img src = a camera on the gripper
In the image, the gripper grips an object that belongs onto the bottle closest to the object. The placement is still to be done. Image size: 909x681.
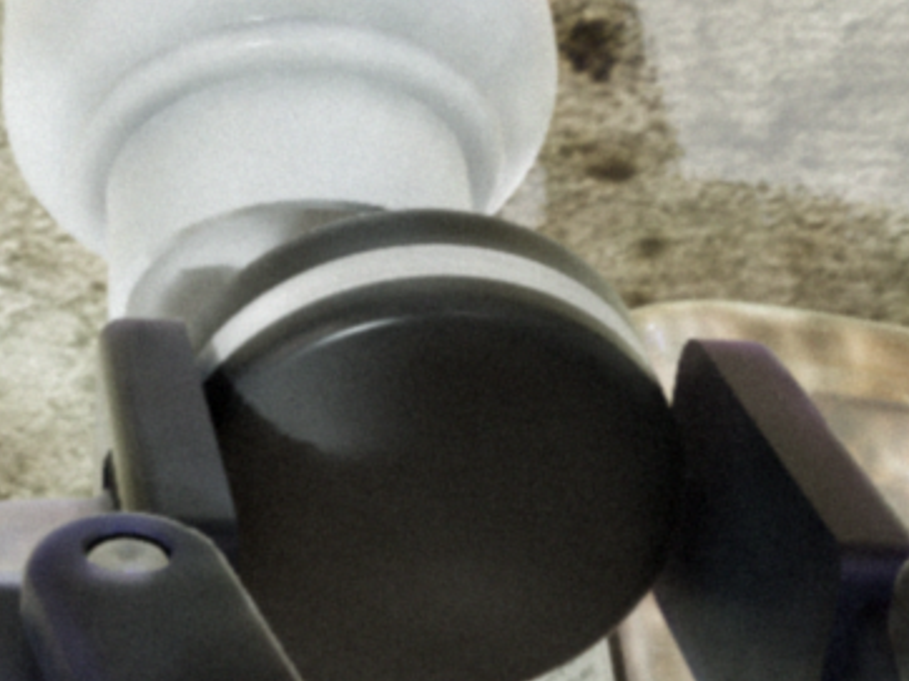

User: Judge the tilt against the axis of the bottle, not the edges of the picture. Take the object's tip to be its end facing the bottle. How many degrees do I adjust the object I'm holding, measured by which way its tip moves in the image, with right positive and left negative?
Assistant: 3°
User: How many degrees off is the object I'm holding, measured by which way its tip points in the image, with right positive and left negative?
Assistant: -3°
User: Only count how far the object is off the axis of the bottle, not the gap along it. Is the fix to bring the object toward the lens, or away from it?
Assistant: Toward the lens, 2 mm.
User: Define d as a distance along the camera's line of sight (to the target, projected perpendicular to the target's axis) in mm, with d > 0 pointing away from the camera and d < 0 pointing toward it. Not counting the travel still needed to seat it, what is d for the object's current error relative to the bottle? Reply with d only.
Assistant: 2
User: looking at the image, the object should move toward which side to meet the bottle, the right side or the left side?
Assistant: the left side
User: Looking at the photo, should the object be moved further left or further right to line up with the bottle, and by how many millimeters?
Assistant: Further left, 8 mm
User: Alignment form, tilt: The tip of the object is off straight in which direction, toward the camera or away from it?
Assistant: The tip is off straight by 20° away from the camera.
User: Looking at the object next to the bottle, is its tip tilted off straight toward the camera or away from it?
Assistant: Its tip is tilted off away from the camera.
